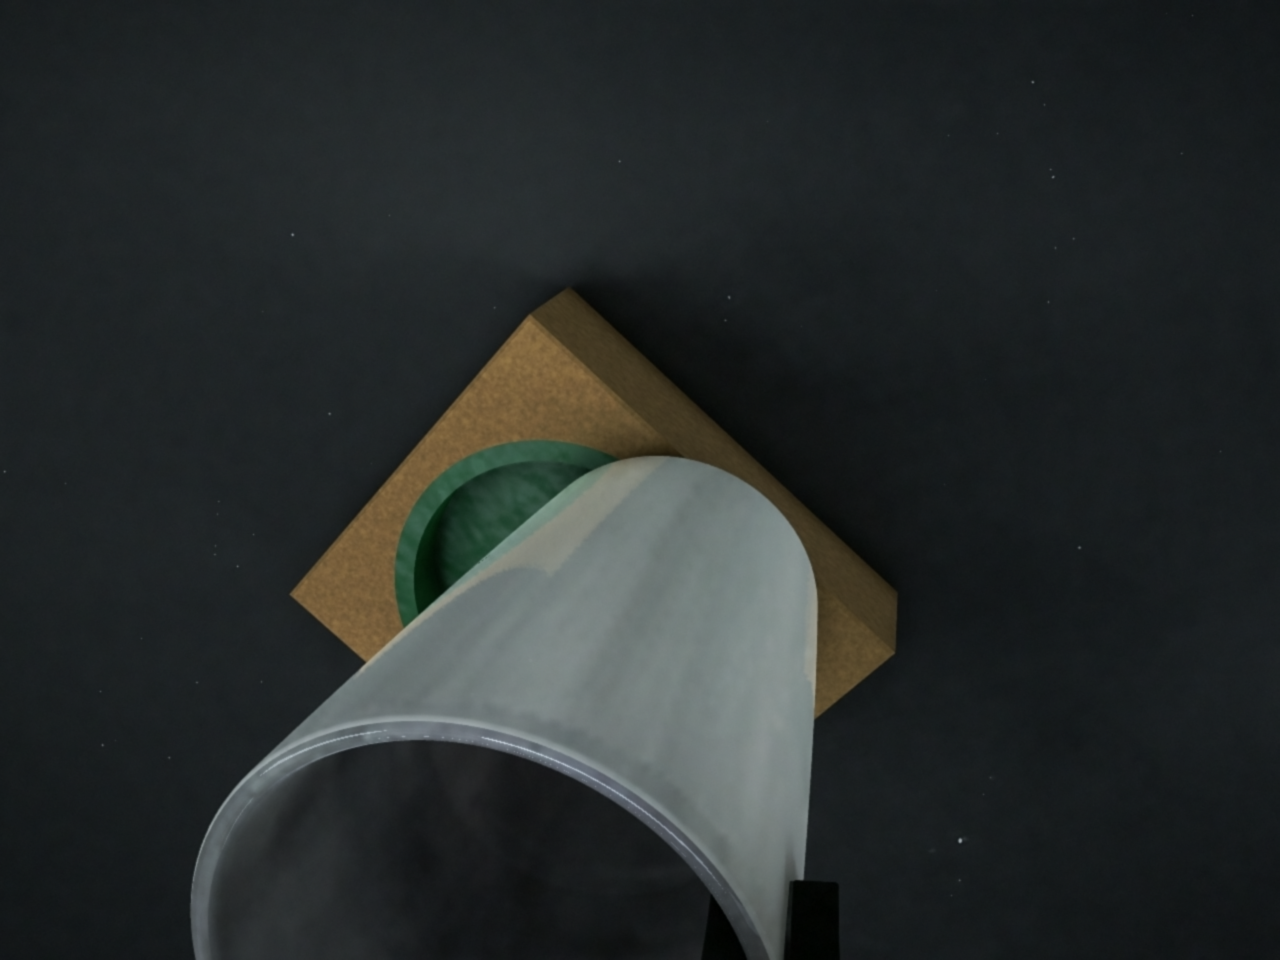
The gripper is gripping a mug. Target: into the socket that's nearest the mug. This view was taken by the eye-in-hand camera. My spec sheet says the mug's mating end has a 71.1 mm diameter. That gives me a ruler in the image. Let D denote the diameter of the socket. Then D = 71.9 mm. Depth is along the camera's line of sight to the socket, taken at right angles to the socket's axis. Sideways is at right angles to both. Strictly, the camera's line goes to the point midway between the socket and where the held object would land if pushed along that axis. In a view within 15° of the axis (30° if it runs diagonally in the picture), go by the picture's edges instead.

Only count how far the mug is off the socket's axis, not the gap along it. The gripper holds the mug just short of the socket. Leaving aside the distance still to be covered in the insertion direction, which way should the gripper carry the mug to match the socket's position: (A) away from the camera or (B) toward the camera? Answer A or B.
A
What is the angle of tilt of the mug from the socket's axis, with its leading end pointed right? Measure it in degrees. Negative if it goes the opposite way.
0.6
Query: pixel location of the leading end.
(667, 595)
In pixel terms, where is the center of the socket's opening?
(554, 602)
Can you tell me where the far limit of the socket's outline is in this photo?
(496, 712)
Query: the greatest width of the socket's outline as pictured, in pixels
299 px
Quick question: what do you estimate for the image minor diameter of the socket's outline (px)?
259 px
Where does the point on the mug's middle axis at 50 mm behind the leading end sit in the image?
(615, 704)
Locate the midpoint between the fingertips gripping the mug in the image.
(779, 937)
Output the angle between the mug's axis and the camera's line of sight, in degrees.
27.7 degrees
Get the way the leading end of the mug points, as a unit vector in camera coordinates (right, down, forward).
[0.22, -0.33, 0.92]
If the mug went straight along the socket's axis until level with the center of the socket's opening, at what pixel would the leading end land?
(669, 590)
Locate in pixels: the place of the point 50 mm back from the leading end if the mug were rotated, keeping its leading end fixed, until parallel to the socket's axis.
(617, 705)
